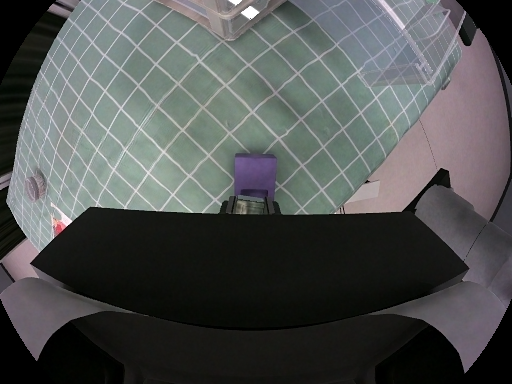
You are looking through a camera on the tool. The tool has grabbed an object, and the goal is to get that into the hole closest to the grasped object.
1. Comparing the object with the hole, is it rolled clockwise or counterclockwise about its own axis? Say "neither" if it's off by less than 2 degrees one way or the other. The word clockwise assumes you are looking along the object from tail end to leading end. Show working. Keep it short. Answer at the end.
Across its leading end, its midline runs from (235, 203) to (262, 207)
Matched to the hole, that would run from (235, 205) to (262, 205)
So it's rolled about 8° clockwise
Final answer: clockwise
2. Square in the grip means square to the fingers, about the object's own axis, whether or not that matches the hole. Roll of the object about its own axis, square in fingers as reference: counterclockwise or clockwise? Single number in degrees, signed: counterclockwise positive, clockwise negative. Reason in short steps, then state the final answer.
Across its leading end, its midline runs from (235, 203) to (262, 207)
Square in the fingers, that would run from (235, 205) to (262, 205)
So it's rolled about 8° clockwise
Final answer: -8
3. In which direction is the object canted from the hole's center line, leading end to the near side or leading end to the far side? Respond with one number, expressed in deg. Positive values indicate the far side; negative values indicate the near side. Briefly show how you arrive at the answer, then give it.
Leading end at (248, 205)
10 mm back along its center line: (249, 208)
If it were straight, that would be at (249, 209)
The difference has a component of 1.0 px to the near side
At about 0.82 px/mm, that's 1.0 / 0.82 = 1.2 mm
Its tail end leans asin(1.2 / 10) = 7° that way, so its leading end points to the far side
Final answer: +7
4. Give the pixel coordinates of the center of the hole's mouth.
(254, 198)
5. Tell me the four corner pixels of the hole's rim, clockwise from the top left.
(240, 189), (268, 189), (266, 207), (240, 207)
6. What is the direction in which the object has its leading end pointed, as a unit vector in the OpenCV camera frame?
[-0.07, -0.24, 0.97]
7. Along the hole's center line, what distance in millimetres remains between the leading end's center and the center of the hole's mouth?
Can't tell exactly at this size: probably 0 to 19 mm. A closer look would settle it.
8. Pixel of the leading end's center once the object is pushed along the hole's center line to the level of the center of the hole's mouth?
(248, 201)
